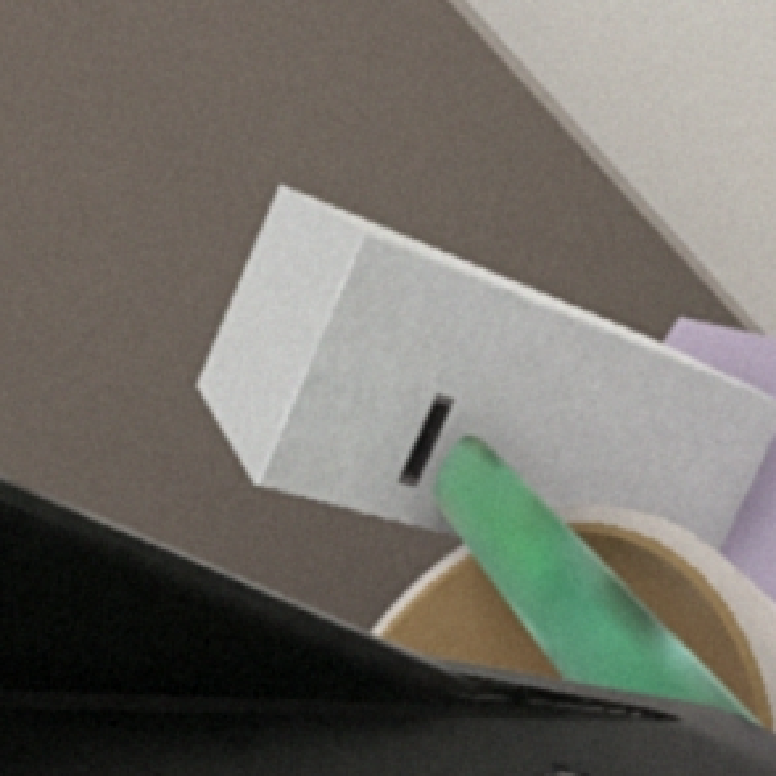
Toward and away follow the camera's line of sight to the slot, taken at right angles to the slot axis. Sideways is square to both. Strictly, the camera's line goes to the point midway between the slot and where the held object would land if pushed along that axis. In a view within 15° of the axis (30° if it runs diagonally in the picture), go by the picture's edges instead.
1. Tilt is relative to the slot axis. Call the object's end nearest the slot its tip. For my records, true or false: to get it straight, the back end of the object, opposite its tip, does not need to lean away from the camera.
False

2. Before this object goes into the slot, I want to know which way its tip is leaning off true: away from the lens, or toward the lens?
Away from the lens

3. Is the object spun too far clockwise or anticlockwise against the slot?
clockwise

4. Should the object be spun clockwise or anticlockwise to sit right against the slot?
anticlockwise
